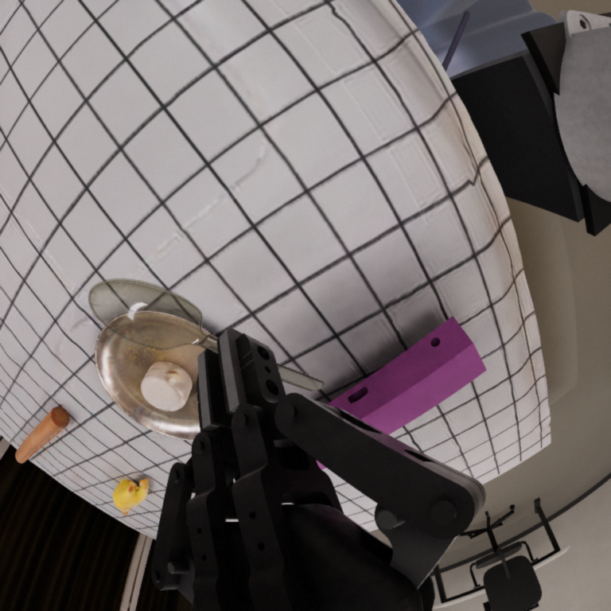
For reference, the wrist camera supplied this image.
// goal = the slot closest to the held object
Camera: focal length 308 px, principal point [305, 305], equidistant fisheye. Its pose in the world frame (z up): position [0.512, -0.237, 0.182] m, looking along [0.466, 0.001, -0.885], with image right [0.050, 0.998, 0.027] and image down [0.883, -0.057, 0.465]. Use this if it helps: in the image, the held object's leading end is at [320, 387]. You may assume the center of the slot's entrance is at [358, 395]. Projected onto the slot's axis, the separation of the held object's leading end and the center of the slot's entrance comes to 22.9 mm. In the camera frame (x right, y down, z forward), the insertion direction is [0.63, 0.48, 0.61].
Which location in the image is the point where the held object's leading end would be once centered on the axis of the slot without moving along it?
[337, 385]
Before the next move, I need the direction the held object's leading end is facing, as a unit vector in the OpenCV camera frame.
[0.60, 0.41, 0.69]
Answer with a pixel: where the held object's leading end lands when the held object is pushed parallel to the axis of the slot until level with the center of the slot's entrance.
[341, 397]
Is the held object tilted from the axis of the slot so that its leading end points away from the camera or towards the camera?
Away
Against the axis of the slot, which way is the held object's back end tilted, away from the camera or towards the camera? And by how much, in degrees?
Towards, 5°
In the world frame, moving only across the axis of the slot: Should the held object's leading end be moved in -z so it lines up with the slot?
No
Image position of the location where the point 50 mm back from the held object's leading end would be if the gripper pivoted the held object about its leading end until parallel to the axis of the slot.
[259, 357]
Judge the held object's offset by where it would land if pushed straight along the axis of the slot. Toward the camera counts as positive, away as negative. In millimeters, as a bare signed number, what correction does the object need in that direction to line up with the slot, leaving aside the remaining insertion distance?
10.7
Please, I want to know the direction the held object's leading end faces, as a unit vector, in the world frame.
[0.71, 0.57, -0.40]
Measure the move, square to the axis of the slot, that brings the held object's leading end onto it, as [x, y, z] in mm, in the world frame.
[-5.9, 9.6, 4.8]
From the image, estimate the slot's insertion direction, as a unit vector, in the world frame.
[0.74, 0.60, -0.30]
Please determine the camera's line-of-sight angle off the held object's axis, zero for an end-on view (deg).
37°
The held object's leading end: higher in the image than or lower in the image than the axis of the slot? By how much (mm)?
Lower, 6.0 mm
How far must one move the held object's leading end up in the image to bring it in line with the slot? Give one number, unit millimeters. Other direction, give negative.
6.0
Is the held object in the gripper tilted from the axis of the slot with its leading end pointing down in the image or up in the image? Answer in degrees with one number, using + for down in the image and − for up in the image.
-3
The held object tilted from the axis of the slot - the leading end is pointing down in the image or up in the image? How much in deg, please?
Up, 3°
